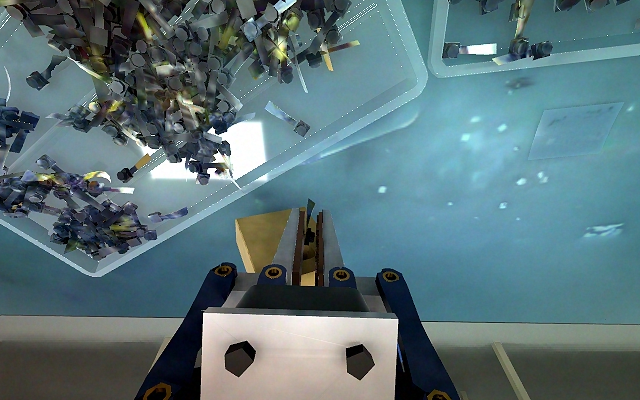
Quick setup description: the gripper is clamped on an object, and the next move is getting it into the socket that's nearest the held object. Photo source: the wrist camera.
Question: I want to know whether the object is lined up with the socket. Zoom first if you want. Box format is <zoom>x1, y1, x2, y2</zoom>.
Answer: <zoom>260, 180, 360, 280</zoom>
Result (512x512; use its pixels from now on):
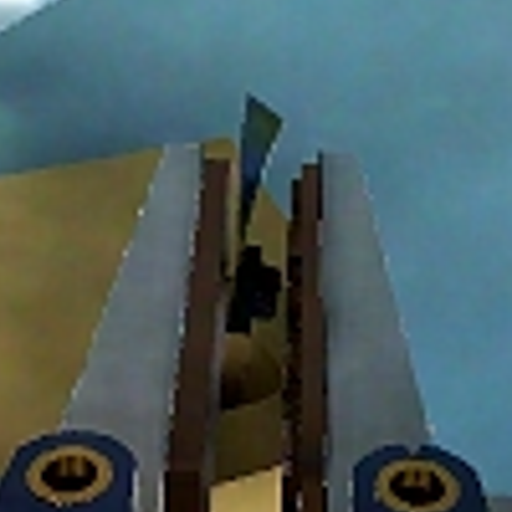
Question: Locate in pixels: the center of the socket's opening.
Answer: (229, 366)
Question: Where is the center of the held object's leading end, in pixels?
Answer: (249, 316)
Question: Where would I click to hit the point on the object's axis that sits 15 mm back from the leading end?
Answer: (266, 213)
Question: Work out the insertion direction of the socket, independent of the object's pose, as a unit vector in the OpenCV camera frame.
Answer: [-0.13, 0.82, 0.56]
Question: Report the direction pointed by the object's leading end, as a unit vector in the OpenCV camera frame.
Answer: [-0.15, 0.84, 0.52]
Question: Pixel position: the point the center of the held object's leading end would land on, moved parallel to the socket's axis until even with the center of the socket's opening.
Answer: (240, 373)
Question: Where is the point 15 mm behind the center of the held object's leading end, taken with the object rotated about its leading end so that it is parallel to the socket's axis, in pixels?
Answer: (264, 217)
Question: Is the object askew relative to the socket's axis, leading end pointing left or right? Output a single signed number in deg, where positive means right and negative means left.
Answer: -1
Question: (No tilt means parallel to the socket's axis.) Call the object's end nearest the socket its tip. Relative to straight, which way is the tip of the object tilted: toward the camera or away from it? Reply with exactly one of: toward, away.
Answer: toward
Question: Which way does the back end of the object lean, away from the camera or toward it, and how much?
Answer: Away from the camera, 3 degrees.
